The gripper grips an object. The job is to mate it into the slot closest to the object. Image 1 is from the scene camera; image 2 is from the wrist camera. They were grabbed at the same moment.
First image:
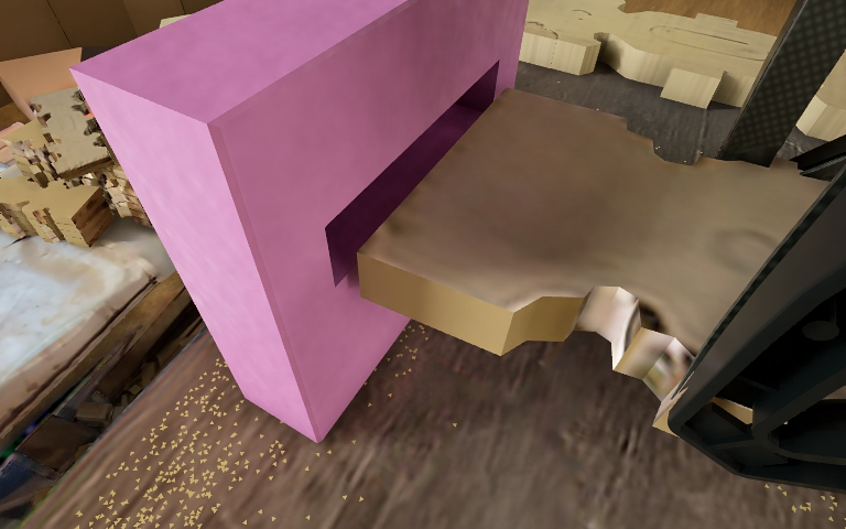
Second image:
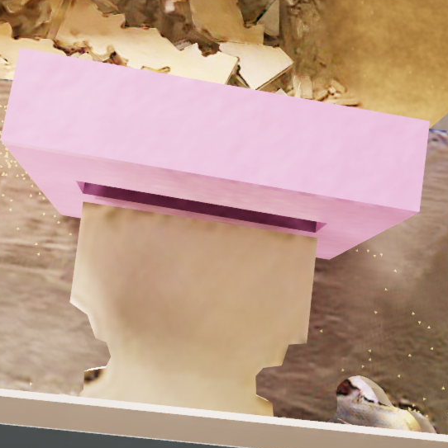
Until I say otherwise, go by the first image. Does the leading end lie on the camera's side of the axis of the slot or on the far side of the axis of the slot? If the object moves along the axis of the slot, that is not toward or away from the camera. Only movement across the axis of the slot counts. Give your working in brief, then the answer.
The first image: leading end at [443, 176], slot at [428, 157]
The second image: leading end at [200, 222], slot at [201, 207]
Let g be the gap along the axis, d the offset away from the first image's camera, and s the offset downward in the first image
s ≈ 2.8 mm
In the first image it looks 4.2 mm out along the axis: 0.92 g + 0.38 d - 0.01 s = 4.2
In the second image it looks 0.4 mm across the axis (right is positive): 0.75 d - 0.66 s = 0.4
Solving: g = 3.4 mm, d = 3.0 mm
Final answer: far side

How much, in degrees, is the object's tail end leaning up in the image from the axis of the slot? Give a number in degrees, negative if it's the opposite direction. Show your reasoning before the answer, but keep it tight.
Leading end at [443, 176]
50 mm back along its center line: [689, 263]
If it were straight, that would be at [686, 268]
The difference has a component of 5.2 px up in the image
At about 5.67 px/mm, that's 5.2 / 5.67 = 0.9 mm
Its tail end leans asin(0.9 / 50) = 1° that way, so its leading end points down in the image
Final answer: 1

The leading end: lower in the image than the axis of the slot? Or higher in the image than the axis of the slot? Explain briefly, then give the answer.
Leading end at [443, 176], slot at [428, 157]
Gap along the axis ≈ 3.4 mm
Pushed straight in, it lands at [429, 171]
Its miss has a component of 13.4 px down in the image
Scale that way ≈ 4.82 px/mm
Offset = 13.4 / 4.82 = 2.8 mm
Final answer: lower

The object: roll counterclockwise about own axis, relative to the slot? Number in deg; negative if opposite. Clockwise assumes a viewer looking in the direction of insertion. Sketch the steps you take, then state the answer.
Across its leading end, its midline runs from [441, 198] to [444, 153]
Matched to the slot, that would run from [441, 198] to [444, 153]
So it's rolled about 0°
Final answer: 0
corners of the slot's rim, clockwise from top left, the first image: [324, 227], [499, 59], [491, 115], [335, 287]
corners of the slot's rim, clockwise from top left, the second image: [75, 180], [327, 223], [315, 232], [82, 193]
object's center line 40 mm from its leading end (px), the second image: [179, 366]
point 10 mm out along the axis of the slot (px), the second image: [195, 243]
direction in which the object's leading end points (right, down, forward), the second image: [0.14, -0.98, 0.16]
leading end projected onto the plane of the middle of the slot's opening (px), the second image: [202, 211]

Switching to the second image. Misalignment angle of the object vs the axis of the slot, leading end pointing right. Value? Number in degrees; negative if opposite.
-1

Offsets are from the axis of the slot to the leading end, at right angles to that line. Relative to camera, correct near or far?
Near

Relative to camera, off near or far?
Far
